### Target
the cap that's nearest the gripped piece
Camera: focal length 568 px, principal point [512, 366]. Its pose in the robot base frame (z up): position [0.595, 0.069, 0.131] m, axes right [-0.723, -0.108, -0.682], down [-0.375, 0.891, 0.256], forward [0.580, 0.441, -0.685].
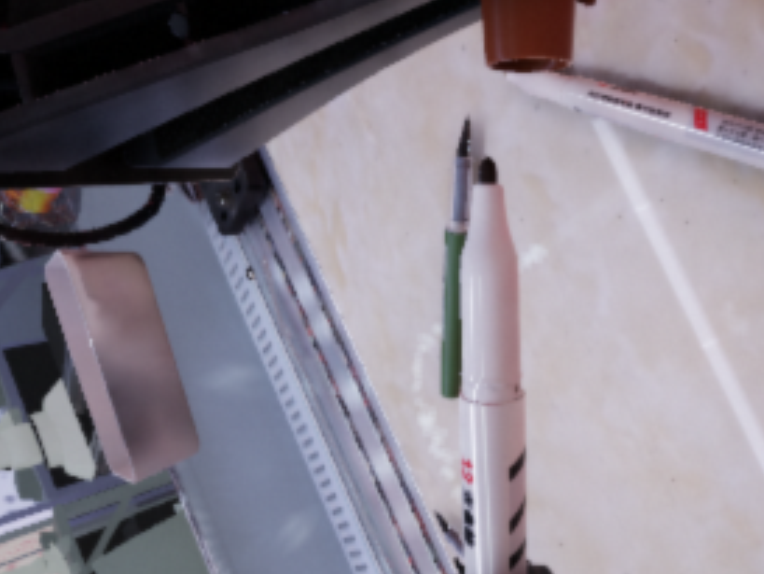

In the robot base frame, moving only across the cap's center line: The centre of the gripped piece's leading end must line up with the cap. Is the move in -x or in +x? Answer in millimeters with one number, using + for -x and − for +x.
5
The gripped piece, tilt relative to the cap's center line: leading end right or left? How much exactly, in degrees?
Right, 1°
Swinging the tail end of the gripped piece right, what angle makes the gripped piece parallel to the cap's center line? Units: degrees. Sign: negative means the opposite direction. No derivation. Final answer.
1
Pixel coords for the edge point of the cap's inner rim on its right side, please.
[567, 64]
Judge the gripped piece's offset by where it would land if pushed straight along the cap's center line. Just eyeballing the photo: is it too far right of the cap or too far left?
It's too far left.
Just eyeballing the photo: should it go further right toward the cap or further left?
It should go further right.
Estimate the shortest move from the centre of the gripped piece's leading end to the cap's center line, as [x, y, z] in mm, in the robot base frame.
[-5.0, -0.9, -2.7]
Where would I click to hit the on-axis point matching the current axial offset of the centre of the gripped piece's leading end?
[530, 155]
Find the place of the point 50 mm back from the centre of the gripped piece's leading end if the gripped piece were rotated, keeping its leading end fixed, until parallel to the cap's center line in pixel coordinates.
[499, 490]
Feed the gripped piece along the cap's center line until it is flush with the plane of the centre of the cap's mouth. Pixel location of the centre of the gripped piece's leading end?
[484, 68]
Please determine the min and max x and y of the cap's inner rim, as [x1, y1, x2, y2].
[491, 58, 567, 72]
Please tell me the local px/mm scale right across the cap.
8.2
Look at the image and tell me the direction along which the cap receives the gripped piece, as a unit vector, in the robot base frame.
[0.18, -0.98, 0.00]
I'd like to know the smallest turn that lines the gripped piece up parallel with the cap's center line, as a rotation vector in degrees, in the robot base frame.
[-2, 0, -1]
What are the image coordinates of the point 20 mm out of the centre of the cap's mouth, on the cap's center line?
[531, 232]
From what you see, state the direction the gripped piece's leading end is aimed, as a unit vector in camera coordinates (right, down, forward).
[-0.01, -0.95, -0.30]
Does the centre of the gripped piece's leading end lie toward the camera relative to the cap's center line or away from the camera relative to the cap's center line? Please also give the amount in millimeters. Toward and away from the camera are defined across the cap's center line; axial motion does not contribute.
Away, 1 mm
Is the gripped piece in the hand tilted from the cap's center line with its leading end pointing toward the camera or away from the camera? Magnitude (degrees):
Away, 2°
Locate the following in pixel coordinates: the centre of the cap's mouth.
[529, 65]
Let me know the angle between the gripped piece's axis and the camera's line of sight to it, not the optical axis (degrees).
87°
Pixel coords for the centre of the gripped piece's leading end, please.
[487, 156]
